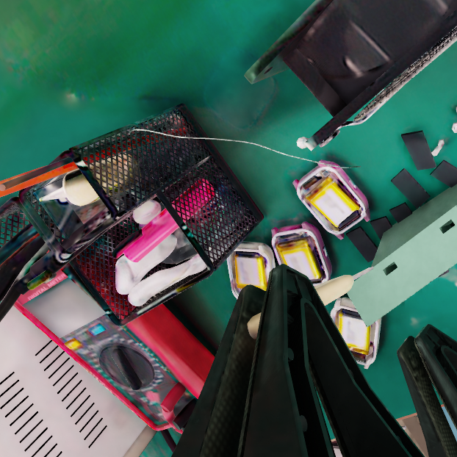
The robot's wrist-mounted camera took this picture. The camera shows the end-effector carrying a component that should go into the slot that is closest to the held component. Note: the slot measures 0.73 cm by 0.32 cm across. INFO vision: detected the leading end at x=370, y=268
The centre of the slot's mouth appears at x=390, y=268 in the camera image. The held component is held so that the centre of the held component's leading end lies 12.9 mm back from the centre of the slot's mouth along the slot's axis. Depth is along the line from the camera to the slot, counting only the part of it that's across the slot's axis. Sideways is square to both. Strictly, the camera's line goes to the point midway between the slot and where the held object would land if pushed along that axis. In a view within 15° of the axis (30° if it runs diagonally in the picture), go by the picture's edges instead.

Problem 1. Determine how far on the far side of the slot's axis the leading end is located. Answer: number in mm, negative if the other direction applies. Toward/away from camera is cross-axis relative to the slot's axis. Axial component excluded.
4.1
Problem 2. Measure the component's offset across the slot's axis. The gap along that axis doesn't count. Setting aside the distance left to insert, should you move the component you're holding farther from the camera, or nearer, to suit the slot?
Nearer
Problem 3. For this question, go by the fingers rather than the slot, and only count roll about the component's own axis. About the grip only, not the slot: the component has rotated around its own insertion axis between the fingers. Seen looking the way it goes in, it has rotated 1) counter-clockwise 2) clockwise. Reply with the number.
2
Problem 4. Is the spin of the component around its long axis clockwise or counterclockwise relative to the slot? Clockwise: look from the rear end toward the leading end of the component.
Clockwise
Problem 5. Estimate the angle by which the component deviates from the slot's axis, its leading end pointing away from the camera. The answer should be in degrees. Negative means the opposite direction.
1
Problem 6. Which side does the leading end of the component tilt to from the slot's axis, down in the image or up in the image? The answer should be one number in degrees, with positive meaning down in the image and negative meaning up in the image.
-1
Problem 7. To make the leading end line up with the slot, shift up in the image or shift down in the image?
Down
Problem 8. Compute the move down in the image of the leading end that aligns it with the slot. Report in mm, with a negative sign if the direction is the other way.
3.9
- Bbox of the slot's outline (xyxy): [382, 261, 397, 275]
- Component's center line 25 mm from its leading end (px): x=352, y=278
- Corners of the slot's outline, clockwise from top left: x=382, y=269, x=394, y=261, x=397, y=267, x=386, y=275
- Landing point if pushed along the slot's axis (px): x=379, y=264
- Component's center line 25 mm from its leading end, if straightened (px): x=351, y=277
